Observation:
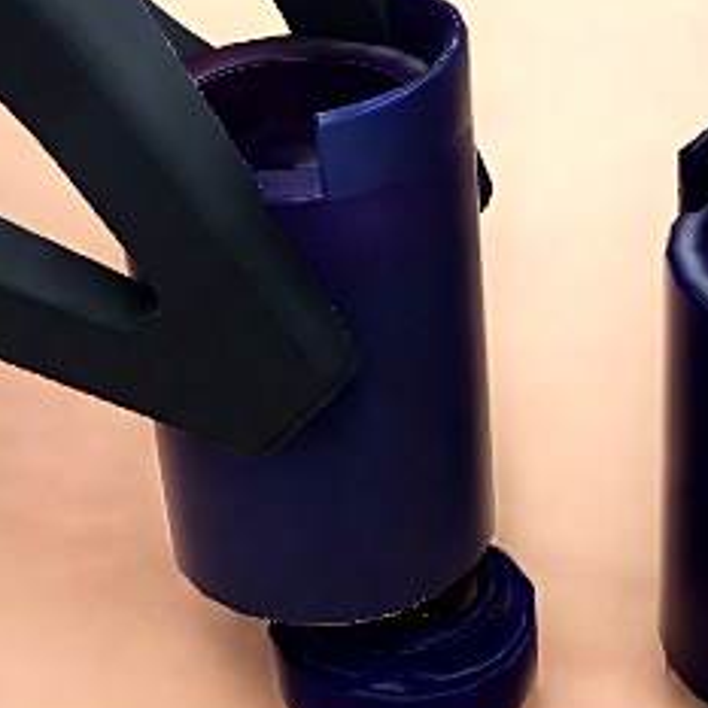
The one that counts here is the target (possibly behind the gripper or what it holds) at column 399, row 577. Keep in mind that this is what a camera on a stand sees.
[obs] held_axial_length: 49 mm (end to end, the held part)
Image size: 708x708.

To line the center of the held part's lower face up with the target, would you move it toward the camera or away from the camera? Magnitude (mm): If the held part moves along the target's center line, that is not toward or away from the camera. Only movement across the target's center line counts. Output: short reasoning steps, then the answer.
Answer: Leading end at [333, 524], target at [399, 577]
Gap along the axis ≈ 3.5 mm
Pushed straight on, it lands at [335, 553]
Its miss has a component of 28.3 px away from the camera
Scale that way ≈ 6.93 px/mm
Offset = 28.3 / 6.93 = 4.1 mm
Answer: 4.1 mm toward

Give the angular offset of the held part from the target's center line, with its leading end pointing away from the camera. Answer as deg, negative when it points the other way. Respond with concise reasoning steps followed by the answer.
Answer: If it were straight, the held part would be seen about 51° from end-on
It's seen about 53° from end-on
Its top leans 53 - 51 = 2° away from the camera, so its leading end points toward the camera
Answer: -2

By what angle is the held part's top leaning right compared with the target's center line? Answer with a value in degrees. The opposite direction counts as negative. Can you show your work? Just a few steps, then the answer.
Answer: Leading end at [333, 524]
30 mm back along its center line: [302, 245]
If it were straight, that would be at [310, 249]
The difference has a component of 7.1 px left
At about 11.69 px/mm, that's 7.1 / 11.69 = 0.6 mm
Its top leans asin(0.6 / 30) = 1° that way, so its leading end points right
Answer: -1

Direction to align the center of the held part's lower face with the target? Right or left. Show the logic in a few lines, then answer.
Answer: Leading end at [333, 524], target at [399, 577]
Gap along the axis ≈ 3.5 mm
Pushed straight on, it lands at [335, 553]
Its miss has a component of 62.1 px left
Scale that way ≈ 10.79 px/mm
Offset = 62.1 / 10.79 = 5.8 mm
Answer: Right

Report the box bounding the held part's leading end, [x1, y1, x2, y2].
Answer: [170, 429, 497, 630]

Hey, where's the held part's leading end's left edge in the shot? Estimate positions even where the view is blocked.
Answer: [169, 538]

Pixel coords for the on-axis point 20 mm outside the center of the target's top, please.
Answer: [388, 401]

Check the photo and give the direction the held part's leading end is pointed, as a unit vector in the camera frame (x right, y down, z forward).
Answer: [0.10, 0.84, 0.53]

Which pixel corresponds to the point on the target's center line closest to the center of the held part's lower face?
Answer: [398, 547]

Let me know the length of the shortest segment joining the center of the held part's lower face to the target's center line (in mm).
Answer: 7.1
